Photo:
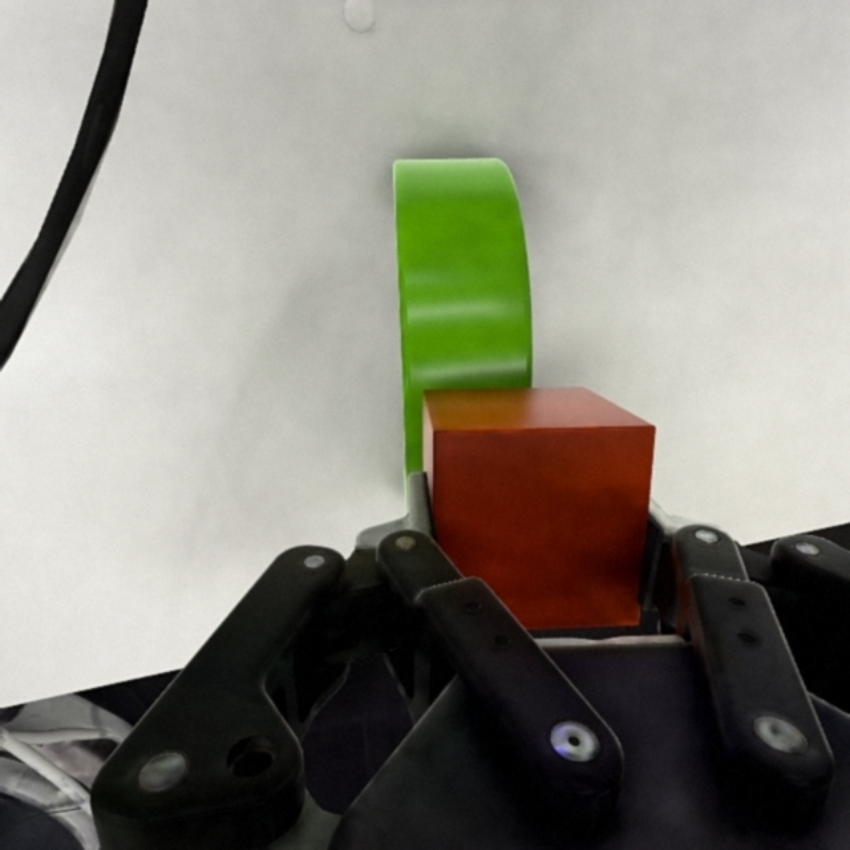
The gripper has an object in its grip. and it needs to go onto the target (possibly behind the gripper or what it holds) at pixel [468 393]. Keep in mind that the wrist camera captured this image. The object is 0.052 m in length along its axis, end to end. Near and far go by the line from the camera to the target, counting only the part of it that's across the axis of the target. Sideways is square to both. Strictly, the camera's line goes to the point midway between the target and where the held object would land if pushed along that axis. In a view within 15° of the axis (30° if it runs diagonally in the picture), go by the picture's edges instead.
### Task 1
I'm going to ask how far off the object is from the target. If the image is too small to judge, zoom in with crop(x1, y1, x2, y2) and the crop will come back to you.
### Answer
crop(330, 270, 650, 590)
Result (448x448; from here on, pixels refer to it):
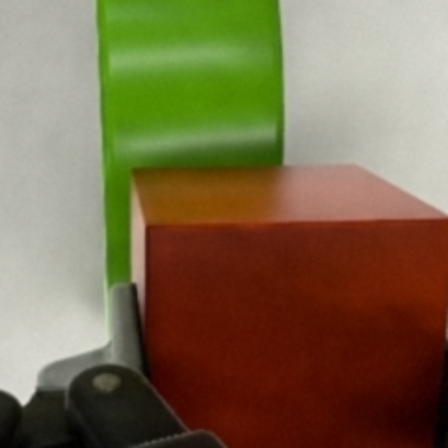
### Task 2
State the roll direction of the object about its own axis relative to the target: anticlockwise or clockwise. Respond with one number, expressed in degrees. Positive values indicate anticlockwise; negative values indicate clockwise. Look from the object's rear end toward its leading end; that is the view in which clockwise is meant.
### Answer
-1
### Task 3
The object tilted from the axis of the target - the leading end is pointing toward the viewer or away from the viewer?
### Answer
Away
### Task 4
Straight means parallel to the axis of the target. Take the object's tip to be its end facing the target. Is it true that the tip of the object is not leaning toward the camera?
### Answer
Yes
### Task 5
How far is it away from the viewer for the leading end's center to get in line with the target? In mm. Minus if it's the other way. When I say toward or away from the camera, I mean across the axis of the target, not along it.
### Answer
-25.3
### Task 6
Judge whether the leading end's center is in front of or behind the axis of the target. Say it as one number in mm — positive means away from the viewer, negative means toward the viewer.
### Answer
25.3
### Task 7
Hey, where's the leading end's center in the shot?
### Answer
x=241, y=274
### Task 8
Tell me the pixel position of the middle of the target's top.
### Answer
x=194, y=173
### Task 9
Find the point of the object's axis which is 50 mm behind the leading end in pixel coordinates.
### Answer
x=293, y=364
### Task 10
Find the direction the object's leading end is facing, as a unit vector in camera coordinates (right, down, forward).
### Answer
[-0.05, -0.23, 0.97]
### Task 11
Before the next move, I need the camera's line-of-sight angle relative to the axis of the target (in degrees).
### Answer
18 degrees
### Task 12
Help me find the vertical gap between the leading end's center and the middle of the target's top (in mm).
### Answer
4.4 mm
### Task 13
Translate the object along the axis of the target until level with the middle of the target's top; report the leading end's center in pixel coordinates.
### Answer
x=238, y=267
